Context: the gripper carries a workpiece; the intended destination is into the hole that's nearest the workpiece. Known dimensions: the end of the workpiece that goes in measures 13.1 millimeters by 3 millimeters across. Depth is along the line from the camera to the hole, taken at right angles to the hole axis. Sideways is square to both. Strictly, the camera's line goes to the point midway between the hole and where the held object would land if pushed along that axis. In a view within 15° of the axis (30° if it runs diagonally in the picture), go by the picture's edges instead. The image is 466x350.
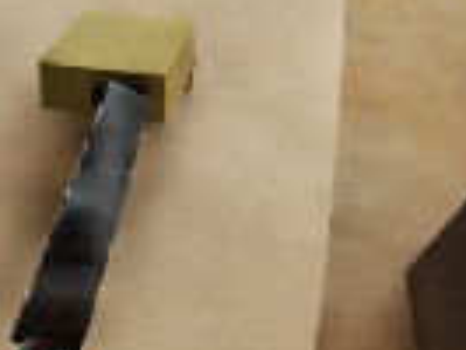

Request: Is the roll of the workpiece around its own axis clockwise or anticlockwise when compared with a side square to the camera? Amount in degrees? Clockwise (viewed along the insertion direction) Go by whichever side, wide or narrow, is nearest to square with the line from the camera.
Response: Clockwise, 9°
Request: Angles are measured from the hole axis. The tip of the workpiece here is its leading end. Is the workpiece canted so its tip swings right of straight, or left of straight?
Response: Left
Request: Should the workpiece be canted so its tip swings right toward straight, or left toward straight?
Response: Right
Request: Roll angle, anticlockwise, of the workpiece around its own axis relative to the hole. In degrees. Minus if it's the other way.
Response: -25
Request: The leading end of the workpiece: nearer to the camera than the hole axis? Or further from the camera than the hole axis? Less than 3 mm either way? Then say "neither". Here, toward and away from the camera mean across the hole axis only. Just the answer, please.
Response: Nearer
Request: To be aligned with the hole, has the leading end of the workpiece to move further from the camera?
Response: Yes
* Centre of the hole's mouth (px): [119, 98]
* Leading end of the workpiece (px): [129, 92]
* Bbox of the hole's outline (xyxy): [90, 84, 149, 112]
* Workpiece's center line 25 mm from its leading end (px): [115, 137]
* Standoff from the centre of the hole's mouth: 1 mm
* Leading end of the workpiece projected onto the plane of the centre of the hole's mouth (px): [130, 91]
